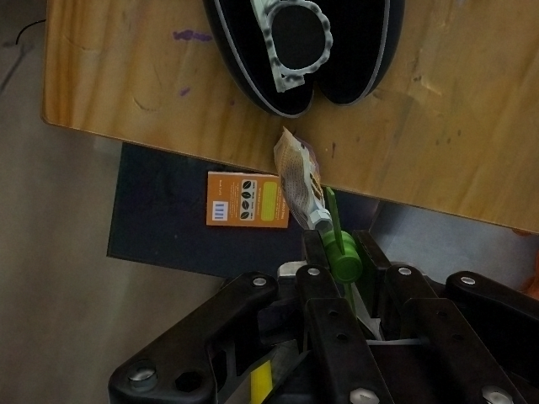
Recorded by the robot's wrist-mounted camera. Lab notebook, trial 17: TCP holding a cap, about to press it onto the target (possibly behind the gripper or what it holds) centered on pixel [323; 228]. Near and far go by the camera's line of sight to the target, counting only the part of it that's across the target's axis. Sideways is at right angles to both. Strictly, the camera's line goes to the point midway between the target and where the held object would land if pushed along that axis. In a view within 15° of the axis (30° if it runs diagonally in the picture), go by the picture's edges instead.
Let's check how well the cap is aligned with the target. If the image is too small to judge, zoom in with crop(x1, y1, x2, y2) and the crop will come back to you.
crop(290, 190, 390, 290)
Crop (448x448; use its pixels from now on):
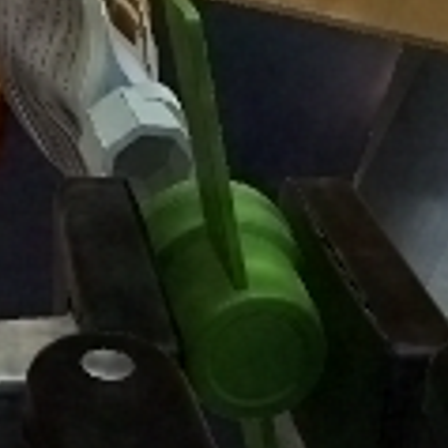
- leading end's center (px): (201, 259)
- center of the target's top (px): (150, 172)
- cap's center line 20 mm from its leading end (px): (260, 360)
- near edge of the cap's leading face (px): (160, 189)
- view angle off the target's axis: 26.5°
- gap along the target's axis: 28.3 mm
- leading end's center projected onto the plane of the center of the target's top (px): (139, 152)
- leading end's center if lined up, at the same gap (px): (213, 283)

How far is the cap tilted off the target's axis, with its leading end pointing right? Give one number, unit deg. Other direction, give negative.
-0.3

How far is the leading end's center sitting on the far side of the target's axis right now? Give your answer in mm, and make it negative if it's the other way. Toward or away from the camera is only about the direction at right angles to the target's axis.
-3.0

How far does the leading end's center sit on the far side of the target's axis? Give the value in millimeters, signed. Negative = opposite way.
-3.0
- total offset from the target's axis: 3.0 mm
